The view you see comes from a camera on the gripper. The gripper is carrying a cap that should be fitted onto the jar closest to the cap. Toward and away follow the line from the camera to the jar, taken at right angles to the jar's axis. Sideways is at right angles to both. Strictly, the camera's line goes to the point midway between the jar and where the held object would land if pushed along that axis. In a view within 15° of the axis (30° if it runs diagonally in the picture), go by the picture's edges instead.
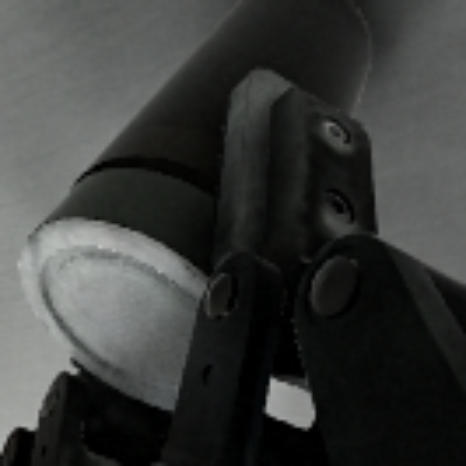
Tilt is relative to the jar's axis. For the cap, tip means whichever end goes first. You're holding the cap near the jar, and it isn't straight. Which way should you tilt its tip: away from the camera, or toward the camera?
away
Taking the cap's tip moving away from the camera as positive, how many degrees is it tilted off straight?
-4°
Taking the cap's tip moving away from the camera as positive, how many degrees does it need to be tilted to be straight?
4°
